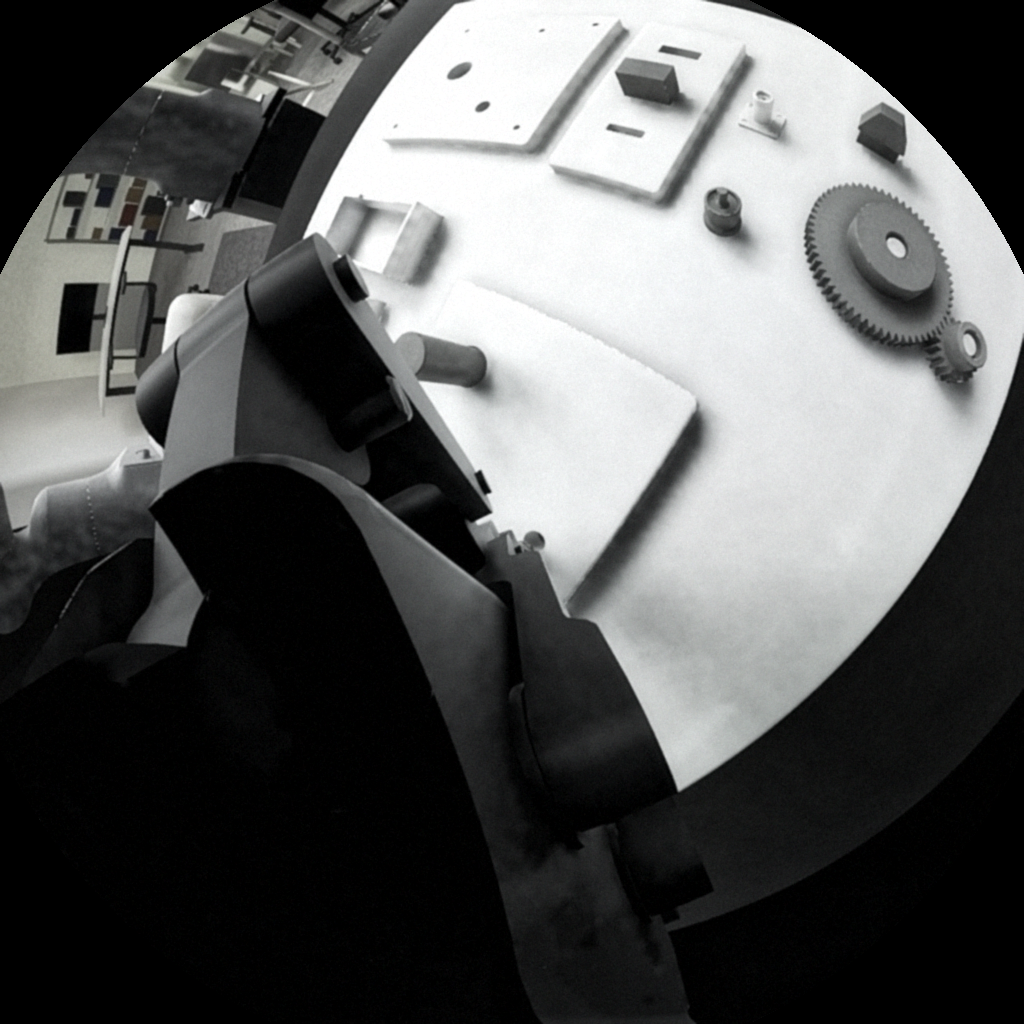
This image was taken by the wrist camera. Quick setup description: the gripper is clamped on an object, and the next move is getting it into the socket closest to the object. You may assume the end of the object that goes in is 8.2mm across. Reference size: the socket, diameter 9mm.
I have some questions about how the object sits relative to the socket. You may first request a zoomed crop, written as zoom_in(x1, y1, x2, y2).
zoom_in(470, 490, 570, 590)
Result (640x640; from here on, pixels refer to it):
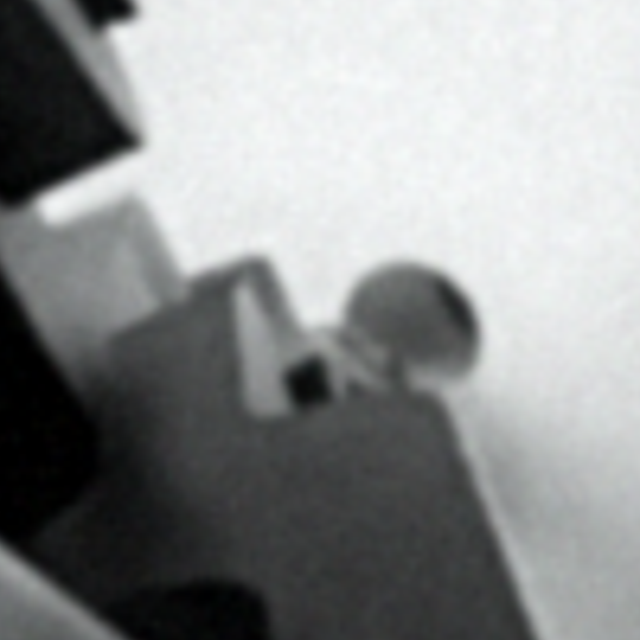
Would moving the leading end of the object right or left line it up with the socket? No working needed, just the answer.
Right
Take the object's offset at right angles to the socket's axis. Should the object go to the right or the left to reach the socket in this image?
The right
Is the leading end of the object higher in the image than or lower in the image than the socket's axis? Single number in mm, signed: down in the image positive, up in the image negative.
2.4
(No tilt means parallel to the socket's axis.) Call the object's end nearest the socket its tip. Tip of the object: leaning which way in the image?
Left
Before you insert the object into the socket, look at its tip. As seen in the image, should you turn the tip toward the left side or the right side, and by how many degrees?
The right side, 10 degrees
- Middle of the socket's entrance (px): (410, 336)
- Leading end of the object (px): (341, 385)
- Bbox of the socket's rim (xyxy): [341, 262, 480, 409]
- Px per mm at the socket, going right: 15.7
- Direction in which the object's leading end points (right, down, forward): [0.30, -0.27, 0.92]
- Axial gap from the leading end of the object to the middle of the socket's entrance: 3.7 mm
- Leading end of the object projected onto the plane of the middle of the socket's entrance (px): (368, 368)
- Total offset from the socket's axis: 3.6 mm
